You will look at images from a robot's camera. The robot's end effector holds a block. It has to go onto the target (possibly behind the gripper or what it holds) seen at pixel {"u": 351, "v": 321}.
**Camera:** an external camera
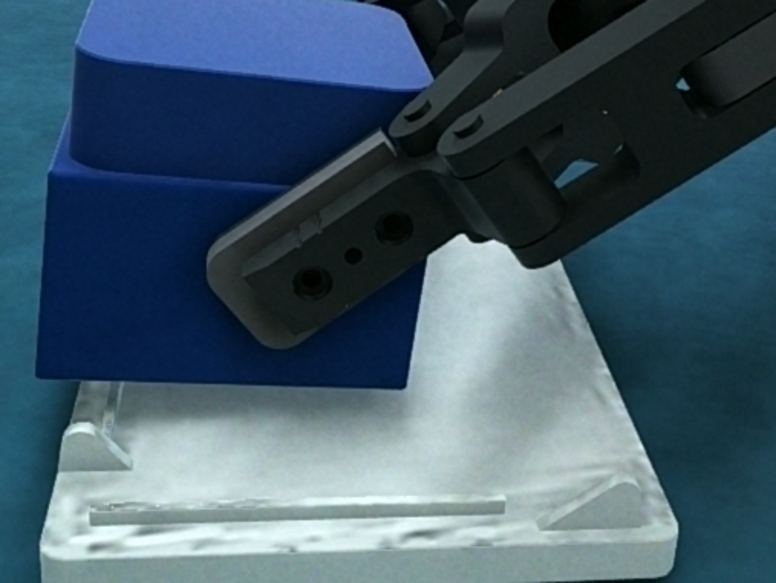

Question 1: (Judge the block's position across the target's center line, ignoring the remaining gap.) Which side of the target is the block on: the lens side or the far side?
the lens side

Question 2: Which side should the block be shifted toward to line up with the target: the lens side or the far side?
the far side
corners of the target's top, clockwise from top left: (130, 179), (526, 183), (685, 535), (24, 577)
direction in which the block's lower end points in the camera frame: [-0.19, 0.93, 0.31]
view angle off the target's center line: 60°

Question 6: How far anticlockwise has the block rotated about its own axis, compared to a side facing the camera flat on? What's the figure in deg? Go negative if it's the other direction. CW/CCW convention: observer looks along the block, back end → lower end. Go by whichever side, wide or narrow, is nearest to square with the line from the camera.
3
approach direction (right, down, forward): [-0.11, 0.93, 0.35]
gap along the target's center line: 6.8 mm
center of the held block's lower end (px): (228, 302)
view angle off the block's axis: 63°

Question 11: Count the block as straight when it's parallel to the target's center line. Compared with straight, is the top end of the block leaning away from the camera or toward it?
Away

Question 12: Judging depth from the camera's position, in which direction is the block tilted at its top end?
Away from the camera's position
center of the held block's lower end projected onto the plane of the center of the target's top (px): (228, 332)

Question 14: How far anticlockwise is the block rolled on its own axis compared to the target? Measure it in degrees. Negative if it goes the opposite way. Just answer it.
2

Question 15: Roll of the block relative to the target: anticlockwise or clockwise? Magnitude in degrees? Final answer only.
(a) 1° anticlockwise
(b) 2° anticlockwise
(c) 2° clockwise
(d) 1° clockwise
b
